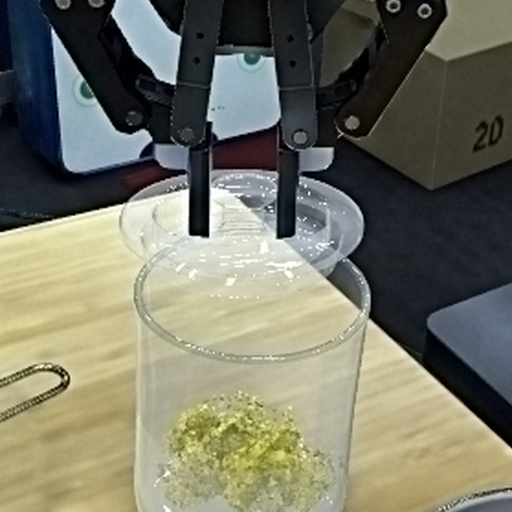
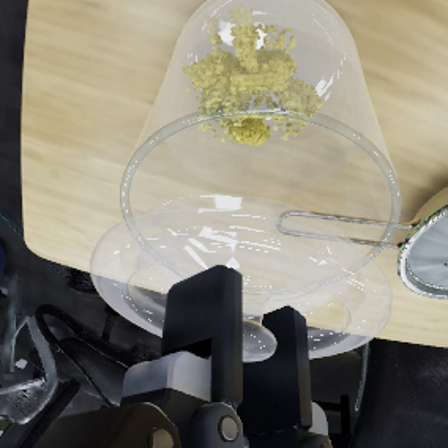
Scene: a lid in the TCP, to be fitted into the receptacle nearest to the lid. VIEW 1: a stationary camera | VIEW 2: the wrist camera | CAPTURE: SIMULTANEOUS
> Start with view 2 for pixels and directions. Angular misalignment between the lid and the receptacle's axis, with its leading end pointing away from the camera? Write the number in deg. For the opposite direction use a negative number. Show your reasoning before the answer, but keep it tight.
If it were straight, the lid would be seen about 56° from end-on
It's seen about 62° from end-on
Its back end leans 62 - 56 = 6° farther from the camera, so its leading end points closer to the camera
Answer: -6
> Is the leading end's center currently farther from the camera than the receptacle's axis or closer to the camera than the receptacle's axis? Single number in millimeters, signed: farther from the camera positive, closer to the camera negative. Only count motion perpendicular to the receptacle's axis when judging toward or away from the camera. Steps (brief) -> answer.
View 2: leading end at [245, 261], receptacle at [259, 223]
View 1: leading end at [241, 256], receptacle at [253, 288]
Let g be the gap along the axis, d the offset away from view 2's camera, and s the offset to the right in view 2
s ≈ -3.7 mm
In view 2 it looks 11.9 mm out along the axis: 0.77 g + 0.63 d + 0.01 s = 11.9
In view 1 it looks -5.1 mm across the axis (right is positive): -0.77 d - 0.63 s = -5.1
Solving: g = 7.6 mm, d = 9.7 mm
Answer: +9.7
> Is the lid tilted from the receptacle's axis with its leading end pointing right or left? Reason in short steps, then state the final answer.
Leading end at [245, 261]
10 mm back along its center line: [240, 290]
If it were straight, that would be at [243, 289]
The difference has a component of 2.9 px left
At about 3.38 px/mm, that's 2.9 / 3.38 = 0.9 mm
Its back end leans asin(0.9 / 10) = 5° that way, so its leading end points right
Answer: right
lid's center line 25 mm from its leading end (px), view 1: [243, 193]
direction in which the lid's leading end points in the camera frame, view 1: [-0.06, 0.96, 0.28]
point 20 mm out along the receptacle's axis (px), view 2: [256, 279]
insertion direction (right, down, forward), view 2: [0.05, -0.69, 0.72]
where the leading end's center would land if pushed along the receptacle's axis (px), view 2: [246, 242]
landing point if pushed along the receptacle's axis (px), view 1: [240, 274]
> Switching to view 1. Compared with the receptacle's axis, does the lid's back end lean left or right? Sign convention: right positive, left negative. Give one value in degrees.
-2
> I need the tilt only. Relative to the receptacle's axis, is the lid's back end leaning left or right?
left
